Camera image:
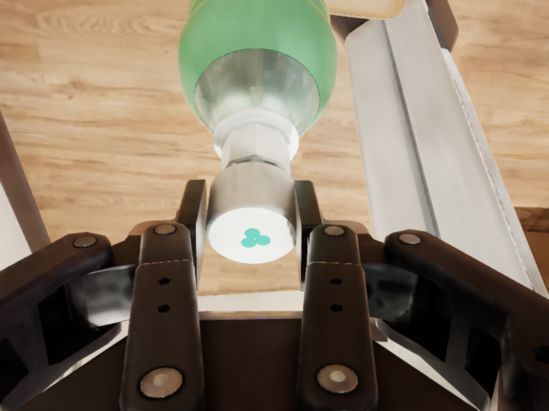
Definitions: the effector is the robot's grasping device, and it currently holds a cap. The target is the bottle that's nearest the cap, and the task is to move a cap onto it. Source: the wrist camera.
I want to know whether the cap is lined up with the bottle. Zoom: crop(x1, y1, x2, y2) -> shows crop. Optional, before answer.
crop(180, 120, 320, 260)
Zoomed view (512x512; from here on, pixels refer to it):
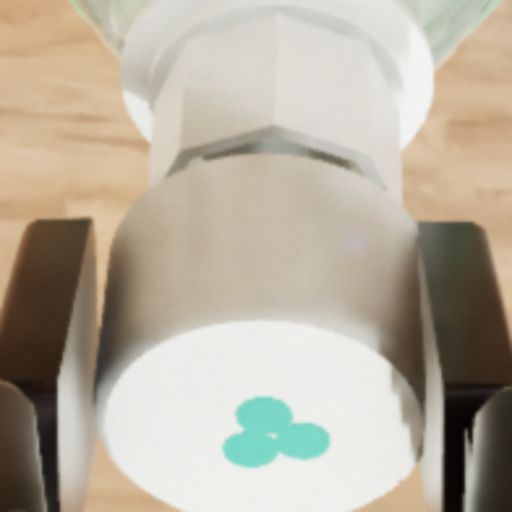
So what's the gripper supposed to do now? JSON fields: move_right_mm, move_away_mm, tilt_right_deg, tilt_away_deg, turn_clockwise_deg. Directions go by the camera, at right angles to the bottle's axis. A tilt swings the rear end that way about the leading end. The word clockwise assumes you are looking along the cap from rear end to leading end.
{"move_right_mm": 0.3, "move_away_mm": 0.0, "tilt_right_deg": 0, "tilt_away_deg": 4, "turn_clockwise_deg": 0}
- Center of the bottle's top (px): (274, 218)
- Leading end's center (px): (269, 274)
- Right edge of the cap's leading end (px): (429, 280)
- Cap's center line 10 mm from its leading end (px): (266, 353)
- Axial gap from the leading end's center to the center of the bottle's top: 7.2 mm
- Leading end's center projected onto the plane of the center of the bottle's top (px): (271, 218)
